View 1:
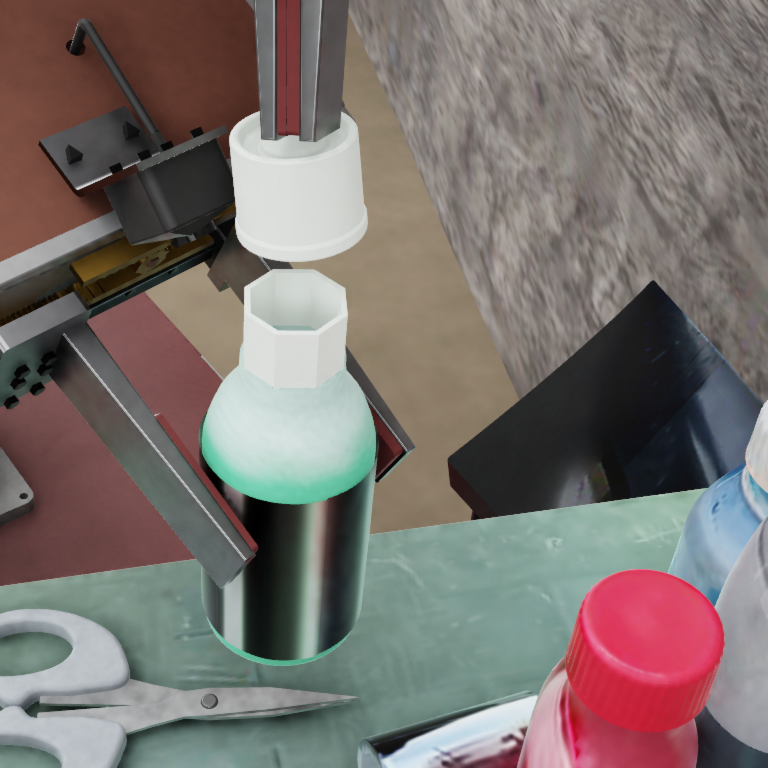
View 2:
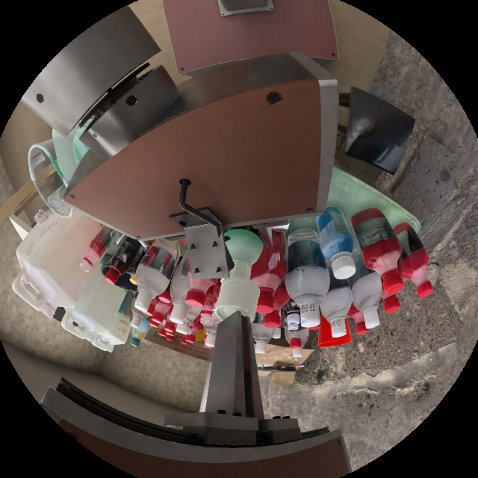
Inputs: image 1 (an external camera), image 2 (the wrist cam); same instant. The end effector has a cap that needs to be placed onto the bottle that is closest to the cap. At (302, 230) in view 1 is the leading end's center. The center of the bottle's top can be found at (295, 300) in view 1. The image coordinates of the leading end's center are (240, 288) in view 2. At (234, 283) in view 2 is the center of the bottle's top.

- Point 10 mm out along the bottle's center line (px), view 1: (296, 267)
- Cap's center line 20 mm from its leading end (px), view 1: (295, 155)
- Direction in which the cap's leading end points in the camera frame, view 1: [0.04, 0.80, 0.60]
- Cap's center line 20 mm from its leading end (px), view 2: (235, 309)
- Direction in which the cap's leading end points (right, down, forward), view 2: [0.19, -0.59, 0.79]
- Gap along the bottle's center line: 10.7 mm
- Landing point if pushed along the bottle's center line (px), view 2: (242, 277)
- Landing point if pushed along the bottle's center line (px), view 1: (300, 266)
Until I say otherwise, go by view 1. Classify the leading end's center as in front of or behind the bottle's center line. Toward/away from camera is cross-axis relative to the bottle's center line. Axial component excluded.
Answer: Behind
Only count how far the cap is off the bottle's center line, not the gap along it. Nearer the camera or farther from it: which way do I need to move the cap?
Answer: Nearer the camera.
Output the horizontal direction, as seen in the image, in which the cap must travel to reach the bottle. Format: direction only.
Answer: left
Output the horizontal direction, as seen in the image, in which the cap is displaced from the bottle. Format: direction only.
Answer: right
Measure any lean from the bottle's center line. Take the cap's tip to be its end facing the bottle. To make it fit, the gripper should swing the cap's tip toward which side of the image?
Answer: Left
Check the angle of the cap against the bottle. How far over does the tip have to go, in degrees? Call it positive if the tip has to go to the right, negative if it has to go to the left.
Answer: -7°
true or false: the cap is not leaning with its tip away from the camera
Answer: true
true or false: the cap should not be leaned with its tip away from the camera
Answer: false
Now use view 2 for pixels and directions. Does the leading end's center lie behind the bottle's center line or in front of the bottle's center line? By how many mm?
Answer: In front, 11.9 mm
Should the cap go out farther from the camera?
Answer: Yes
